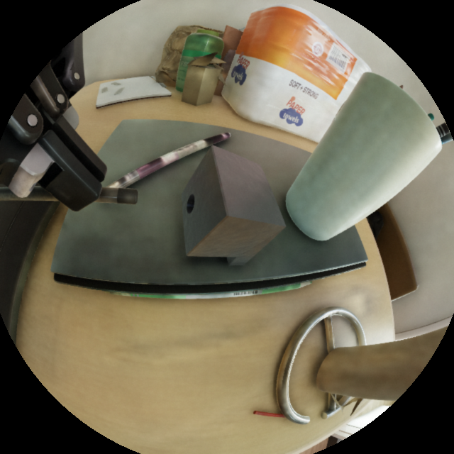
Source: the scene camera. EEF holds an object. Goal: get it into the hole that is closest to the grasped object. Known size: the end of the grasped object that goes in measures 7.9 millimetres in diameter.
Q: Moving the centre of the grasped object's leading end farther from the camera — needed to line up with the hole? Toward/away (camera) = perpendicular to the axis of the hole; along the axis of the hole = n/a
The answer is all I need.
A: no

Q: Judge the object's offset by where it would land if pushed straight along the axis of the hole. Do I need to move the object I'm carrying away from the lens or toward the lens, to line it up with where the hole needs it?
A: I need to move it toward the lens.

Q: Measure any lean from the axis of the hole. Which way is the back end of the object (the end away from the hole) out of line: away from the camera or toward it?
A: Away from the camera

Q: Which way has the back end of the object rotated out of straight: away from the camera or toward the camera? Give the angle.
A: Away from the camera, 5°

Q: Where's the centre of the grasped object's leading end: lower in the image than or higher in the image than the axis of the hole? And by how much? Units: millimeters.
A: 1 mm lower

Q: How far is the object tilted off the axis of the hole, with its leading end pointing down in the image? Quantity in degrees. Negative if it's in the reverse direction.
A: -5

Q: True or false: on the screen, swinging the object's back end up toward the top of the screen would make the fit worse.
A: False
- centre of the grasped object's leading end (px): (137, 196)
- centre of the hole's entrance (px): (190, 203)
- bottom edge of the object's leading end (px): (137, 204)
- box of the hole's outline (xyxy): [186, 193, 194, 213]
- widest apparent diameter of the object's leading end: 16 px
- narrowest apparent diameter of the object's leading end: 1 px
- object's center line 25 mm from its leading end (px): (92, 194)
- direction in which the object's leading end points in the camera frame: [0.88, 0.04, 0.47]
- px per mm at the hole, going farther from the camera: 0.7
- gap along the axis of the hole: 28 mm
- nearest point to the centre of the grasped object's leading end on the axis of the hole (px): (138, 195)
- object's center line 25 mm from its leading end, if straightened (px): (91, 190)
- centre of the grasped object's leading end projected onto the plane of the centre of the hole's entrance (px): (187, 204)
